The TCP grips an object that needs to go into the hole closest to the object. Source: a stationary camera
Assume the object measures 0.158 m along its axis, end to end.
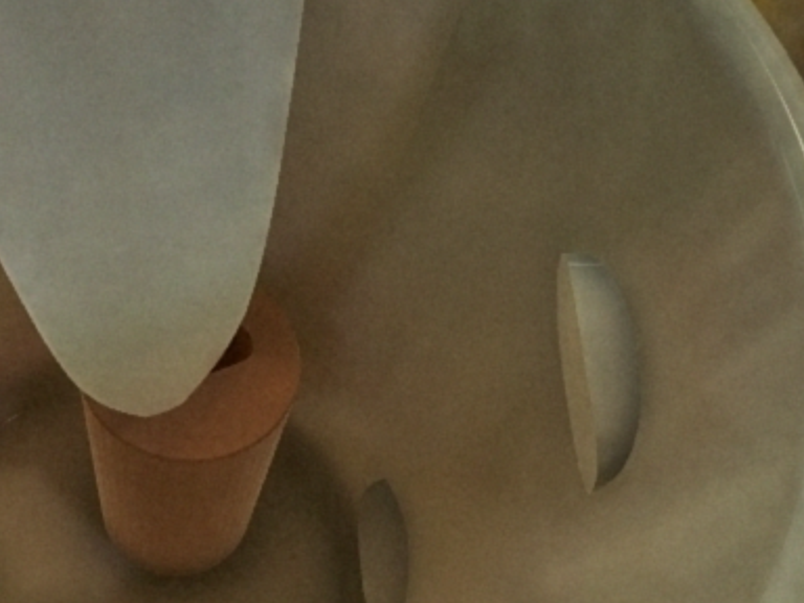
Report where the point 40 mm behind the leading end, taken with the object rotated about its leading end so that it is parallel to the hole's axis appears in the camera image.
(169, 6)
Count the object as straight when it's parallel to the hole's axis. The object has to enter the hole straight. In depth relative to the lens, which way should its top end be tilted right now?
Away from the lens
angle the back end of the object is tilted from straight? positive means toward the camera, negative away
+14.5°
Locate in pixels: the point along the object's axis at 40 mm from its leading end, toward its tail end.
(135, 212)
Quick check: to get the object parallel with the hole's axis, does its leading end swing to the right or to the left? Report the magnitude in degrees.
Left, 1.2°
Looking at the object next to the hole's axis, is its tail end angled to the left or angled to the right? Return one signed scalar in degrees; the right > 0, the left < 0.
-1.2
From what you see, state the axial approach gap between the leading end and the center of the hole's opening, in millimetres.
8.7 mm
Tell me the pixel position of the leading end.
(159, 402)
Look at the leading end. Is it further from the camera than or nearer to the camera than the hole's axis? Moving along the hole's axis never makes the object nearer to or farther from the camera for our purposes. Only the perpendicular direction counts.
Nearer
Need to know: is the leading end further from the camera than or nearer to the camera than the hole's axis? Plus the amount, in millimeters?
Nearer, 9.6 mm
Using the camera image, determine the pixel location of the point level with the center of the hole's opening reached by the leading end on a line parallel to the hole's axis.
(158, 440)
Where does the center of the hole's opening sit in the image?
(189, 356)
